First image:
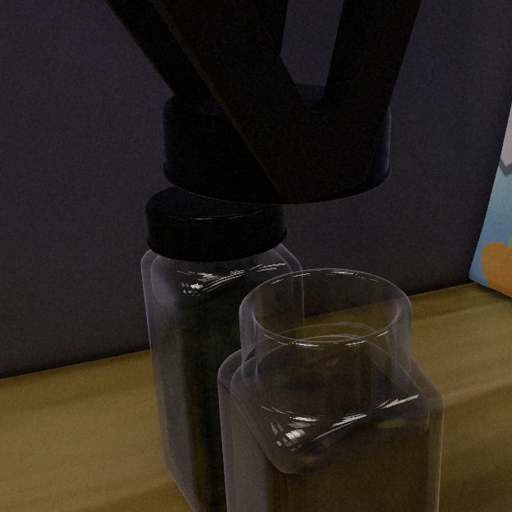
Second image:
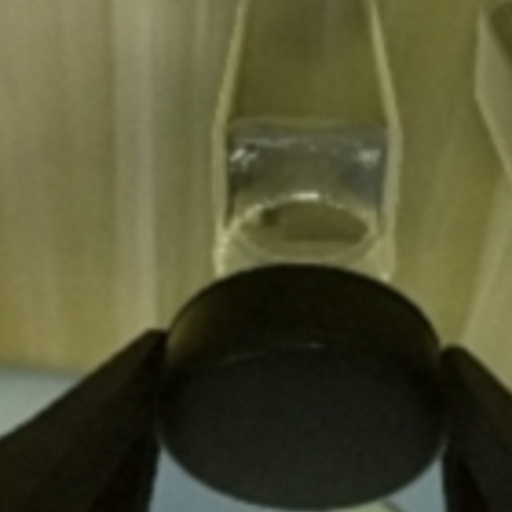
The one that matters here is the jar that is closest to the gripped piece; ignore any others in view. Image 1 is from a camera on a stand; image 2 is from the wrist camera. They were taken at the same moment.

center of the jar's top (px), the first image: (326, 301)
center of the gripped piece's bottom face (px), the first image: (279, 168)
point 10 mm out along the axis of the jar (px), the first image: (325, 260)
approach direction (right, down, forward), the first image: [-0.01, 0.94, 0.33]
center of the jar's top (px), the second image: (304, 264)
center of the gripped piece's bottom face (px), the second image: (302, 360)
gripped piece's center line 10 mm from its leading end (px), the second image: (300, 417)
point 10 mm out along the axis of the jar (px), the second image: (303, 301)
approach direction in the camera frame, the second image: [0.02, -0.52, 0.85]
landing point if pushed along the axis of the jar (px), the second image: (303, 227)
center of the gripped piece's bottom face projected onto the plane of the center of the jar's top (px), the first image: (284, 312)
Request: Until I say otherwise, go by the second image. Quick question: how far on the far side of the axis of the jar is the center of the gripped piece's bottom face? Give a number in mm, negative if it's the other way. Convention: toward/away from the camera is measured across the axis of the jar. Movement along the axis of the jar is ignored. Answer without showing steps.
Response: -10
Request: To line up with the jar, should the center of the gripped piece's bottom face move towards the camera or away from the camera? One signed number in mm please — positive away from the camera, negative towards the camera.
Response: 10
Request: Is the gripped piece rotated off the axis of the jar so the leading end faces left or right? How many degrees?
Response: right, 1 degree
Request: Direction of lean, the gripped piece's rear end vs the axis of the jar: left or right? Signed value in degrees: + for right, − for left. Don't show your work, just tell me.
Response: -1
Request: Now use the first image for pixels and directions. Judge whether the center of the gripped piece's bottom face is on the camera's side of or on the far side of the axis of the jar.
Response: camera's side
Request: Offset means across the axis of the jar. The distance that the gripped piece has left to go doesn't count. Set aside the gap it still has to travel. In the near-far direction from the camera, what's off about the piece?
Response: It's too near the camera.
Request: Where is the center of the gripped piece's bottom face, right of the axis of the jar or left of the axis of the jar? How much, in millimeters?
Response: left, 9 mm
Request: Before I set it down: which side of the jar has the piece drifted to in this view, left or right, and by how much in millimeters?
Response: Left, 9 millimeters
